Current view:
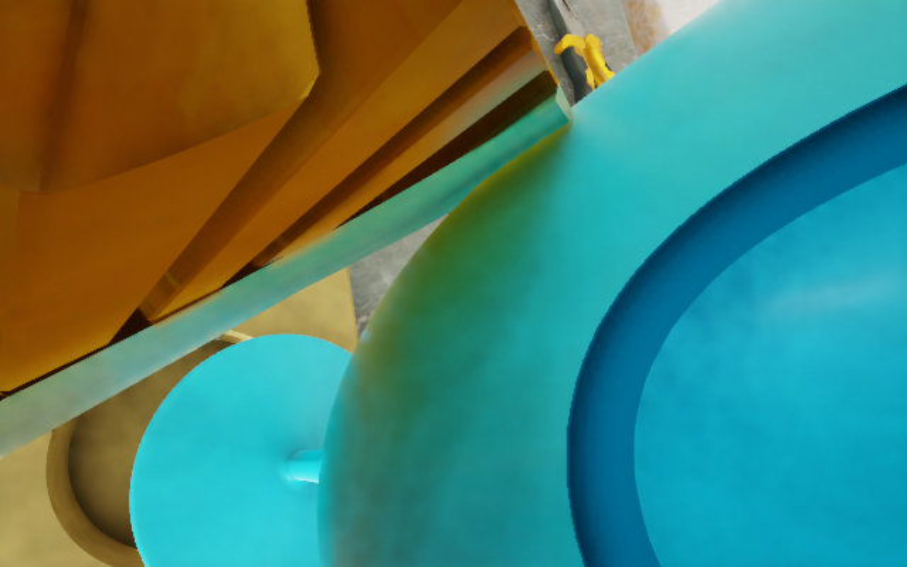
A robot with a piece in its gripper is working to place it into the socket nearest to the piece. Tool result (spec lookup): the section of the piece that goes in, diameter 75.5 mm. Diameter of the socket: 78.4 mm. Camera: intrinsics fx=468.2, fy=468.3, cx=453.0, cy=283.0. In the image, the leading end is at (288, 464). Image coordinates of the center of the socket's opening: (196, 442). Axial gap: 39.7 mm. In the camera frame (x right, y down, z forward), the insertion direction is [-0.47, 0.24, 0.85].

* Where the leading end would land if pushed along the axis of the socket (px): (270, 455)
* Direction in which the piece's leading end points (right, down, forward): [-0.63, 0.27, 0.73]

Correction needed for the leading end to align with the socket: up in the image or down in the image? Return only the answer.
Up

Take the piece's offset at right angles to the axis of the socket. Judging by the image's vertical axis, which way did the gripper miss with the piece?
Down

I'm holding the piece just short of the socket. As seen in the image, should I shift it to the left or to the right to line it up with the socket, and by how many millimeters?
To the left, 24 mm

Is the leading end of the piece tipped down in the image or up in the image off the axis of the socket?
Down

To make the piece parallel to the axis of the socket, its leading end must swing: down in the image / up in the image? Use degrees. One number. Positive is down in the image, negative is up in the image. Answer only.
-3
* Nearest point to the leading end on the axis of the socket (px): (196, 448)

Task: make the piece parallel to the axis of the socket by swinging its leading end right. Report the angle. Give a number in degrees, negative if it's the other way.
11

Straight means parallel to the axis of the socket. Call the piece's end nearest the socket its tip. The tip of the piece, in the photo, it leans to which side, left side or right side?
left
